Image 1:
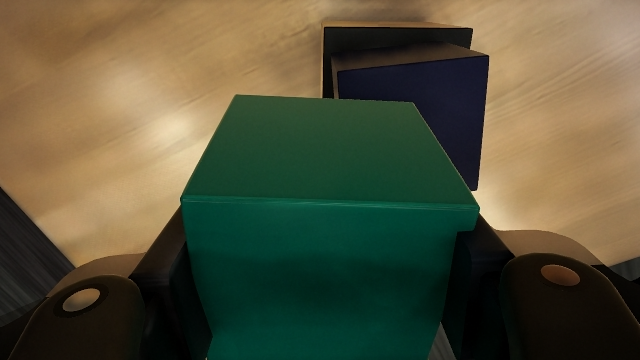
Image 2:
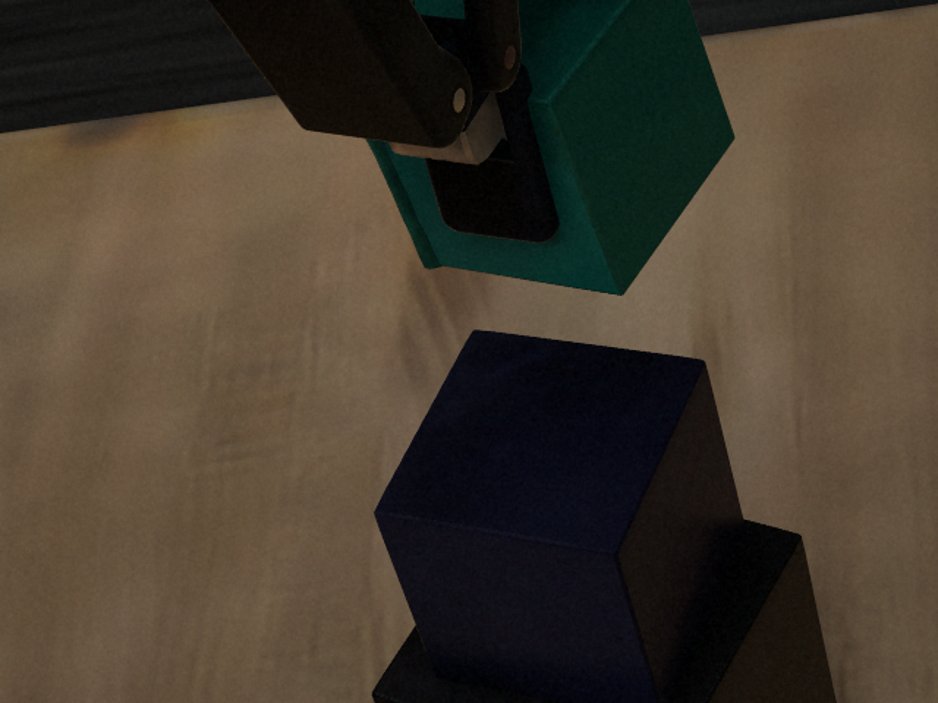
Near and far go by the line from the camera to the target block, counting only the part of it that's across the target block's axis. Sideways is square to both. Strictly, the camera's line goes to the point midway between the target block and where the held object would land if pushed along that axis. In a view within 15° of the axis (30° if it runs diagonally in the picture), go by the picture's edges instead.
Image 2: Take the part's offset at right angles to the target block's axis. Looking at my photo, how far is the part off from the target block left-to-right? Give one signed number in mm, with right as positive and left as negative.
+18.7 mm

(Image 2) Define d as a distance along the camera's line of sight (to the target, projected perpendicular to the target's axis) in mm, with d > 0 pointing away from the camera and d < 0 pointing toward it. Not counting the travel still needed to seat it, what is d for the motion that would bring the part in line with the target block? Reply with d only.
-26.8

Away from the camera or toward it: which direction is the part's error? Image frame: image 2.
Away from the camera.

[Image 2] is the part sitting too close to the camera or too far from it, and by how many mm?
too far from the camera, 26.8 mm

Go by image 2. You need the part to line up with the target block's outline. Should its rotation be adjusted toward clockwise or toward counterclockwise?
It should be adjusted toward counterclockwise.

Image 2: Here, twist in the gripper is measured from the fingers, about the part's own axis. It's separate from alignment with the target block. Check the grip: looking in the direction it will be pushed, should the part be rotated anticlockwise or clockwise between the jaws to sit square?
It should be rotated anticlockwise between the jaws.

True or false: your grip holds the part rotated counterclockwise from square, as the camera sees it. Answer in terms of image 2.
False

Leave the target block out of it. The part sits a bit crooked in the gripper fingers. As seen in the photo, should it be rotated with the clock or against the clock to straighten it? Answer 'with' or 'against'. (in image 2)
against

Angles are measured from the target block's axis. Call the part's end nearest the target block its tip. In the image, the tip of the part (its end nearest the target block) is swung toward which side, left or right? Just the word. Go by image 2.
right

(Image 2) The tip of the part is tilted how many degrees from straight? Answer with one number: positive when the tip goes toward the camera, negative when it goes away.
+4°

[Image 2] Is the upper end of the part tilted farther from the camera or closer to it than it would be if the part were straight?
farther
